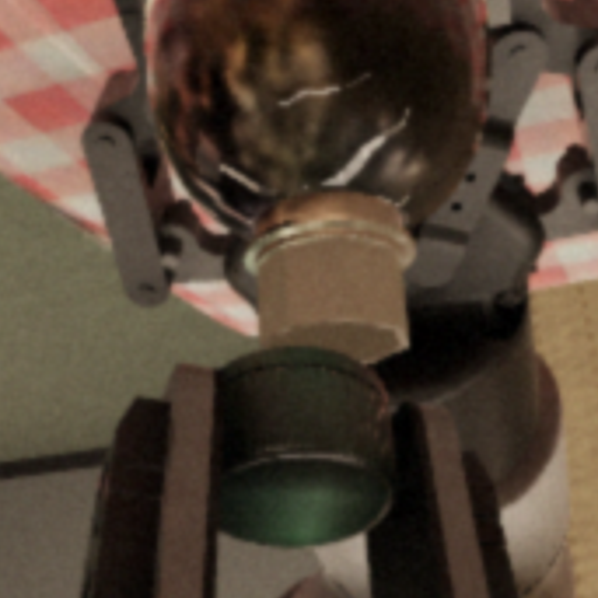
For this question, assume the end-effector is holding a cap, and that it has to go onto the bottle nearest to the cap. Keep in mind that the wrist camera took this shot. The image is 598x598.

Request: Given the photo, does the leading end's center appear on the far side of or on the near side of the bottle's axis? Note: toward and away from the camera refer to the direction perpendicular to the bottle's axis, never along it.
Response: Far side

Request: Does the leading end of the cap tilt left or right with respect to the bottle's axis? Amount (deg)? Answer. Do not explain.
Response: 0 deg

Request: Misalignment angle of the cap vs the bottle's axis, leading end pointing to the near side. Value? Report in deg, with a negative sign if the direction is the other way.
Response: -20

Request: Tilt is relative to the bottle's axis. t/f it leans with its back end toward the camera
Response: true
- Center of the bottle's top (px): (335, 344)
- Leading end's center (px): (292, 403)
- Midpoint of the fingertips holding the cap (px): (298, 455)
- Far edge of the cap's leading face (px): (296, 454)
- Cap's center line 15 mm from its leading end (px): (295, 490)
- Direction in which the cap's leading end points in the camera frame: [-0.03, -0.66, 0.75]
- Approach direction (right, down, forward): [-0.04, -0.87, 0.48]
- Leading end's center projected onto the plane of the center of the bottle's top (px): (291, 352)
